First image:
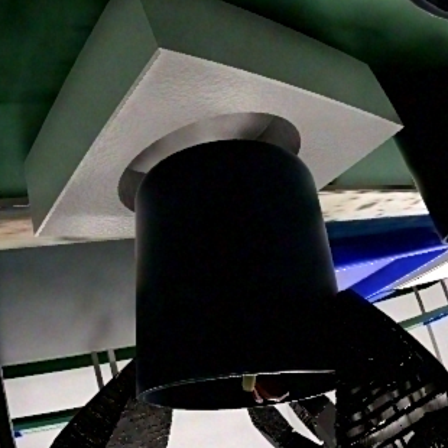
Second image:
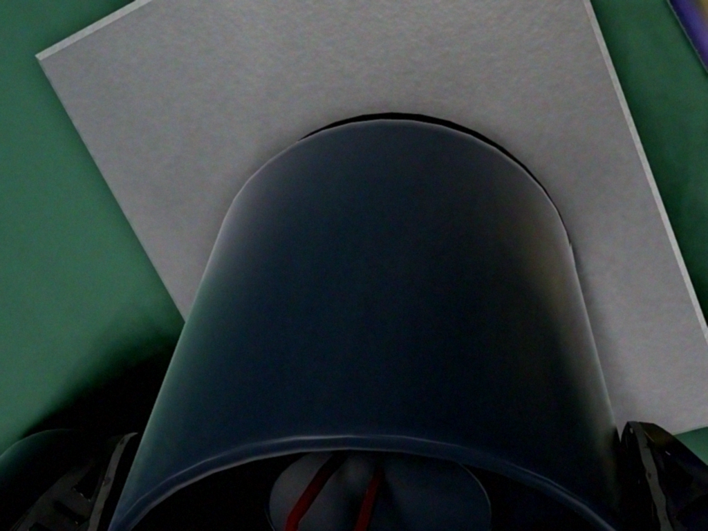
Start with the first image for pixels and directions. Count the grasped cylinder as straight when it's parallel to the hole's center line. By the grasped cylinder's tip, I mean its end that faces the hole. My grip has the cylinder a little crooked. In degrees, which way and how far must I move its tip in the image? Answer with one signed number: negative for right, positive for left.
10°

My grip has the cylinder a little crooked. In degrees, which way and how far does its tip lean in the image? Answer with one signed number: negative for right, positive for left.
-10°

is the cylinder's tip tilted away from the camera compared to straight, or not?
yes

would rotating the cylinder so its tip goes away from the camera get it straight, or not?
no

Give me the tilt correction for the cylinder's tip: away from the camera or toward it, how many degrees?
Toward the camera, 10°

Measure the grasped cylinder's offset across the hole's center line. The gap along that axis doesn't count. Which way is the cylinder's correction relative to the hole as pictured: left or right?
Left

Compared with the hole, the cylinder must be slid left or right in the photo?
Left

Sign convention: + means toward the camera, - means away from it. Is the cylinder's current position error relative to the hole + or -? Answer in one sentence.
The error is -.

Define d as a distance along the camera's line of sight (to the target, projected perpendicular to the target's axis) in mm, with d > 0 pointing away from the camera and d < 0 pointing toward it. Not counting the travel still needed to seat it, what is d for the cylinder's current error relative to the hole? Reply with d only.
5

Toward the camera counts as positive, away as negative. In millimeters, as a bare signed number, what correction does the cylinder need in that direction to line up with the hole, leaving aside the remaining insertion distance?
5
